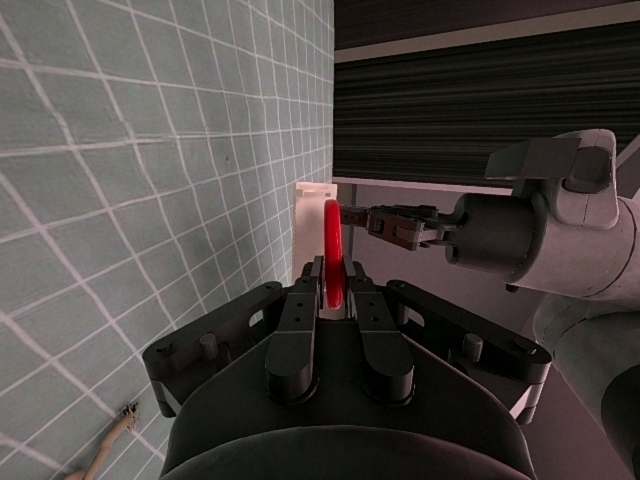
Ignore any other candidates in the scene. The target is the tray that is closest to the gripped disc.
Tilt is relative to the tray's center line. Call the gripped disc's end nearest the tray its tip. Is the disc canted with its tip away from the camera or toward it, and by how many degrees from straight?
Tip toward the camera, 18°
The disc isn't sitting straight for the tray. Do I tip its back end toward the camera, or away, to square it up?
Toward
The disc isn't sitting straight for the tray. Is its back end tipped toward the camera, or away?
Away
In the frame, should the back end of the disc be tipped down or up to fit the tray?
down
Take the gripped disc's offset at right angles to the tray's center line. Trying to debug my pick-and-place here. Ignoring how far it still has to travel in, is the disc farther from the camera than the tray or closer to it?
Closer
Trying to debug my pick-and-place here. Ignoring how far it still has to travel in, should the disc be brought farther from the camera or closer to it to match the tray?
Farther
